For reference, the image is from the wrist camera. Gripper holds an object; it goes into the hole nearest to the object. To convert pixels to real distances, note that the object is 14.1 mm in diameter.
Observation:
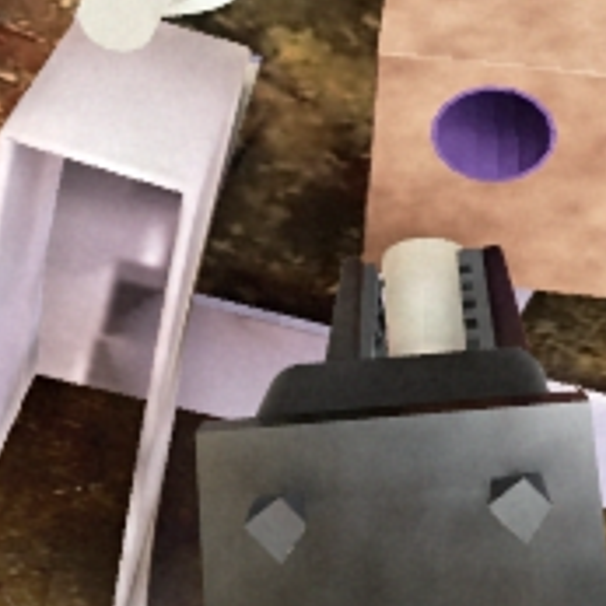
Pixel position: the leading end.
(424, 259)
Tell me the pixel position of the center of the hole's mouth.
(493, 135)
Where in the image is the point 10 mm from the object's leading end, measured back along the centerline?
(427, 319)
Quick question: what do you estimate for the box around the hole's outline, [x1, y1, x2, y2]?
[436, 90, 550, 178]
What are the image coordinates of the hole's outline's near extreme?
(494, 89)
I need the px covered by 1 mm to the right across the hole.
6.0
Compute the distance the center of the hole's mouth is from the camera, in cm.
16.1 cm
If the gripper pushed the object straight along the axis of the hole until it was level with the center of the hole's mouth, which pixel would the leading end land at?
(427, 207)
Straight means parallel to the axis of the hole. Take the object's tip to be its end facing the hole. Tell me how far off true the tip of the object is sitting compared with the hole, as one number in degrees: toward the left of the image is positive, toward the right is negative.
5°
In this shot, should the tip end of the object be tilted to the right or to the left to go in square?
It should be tilted to the right.
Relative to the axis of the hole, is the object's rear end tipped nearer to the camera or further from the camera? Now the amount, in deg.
Further, 14°
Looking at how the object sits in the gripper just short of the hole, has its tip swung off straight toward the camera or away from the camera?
Its tip has swung 14° toward the camera.
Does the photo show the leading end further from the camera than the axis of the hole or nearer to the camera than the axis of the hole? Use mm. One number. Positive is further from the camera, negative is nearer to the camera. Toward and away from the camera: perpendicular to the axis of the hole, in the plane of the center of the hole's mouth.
17
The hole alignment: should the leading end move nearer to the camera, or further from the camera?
Nearer
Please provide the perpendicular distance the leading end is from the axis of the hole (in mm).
20 mm
